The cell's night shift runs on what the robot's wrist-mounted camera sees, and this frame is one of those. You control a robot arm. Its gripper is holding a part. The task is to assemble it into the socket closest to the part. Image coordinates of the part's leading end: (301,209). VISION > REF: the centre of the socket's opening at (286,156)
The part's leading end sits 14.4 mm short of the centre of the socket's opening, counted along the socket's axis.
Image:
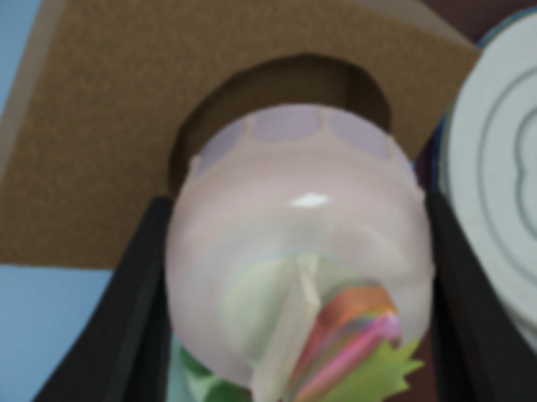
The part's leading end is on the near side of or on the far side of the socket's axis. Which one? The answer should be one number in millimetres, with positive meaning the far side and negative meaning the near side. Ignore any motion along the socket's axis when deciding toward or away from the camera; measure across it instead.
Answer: 7.1

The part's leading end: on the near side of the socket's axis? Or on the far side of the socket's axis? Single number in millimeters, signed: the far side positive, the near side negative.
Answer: 7.1

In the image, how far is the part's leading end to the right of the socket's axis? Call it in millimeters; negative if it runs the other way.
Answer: -3.1

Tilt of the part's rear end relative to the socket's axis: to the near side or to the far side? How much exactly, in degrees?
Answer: 16° to the near side

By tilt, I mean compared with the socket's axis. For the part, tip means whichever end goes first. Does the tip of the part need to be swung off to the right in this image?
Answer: No.

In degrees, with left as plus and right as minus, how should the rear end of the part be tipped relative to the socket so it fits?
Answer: -16°
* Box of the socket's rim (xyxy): [167, 55, 391, 243]
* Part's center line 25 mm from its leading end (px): (300,272)
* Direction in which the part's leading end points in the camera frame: [-0.02, -0.40, 0.92]
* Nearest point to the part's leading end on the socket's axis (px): (303,189)
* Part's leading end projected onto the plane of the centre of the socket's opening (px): (285,177)
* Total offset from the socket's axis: 7.8 mm
